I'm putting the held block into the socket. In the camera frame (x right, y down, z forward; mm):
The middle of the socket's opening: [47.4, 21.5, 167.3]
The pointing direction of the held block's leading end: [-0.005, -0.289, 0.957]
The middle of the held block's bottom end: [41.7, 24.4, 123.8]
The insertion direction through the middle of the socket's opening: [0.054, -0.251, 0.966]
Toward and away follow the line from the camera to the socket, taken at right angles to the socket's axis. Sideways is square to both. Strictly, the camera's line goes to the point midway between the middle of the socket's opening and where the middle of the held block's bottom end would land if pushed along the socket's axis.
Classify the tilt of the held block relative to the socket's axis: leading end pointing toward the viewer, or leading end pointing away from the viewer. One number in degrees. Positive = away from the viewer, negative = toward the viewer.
-4
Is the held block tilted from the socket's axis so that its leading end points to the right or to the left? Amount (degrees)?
left, 2°
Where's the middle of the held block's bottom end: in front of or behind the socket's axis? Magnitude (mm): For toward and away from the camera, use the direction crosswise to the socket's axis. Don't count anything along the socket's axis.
in front, 8.6 mm
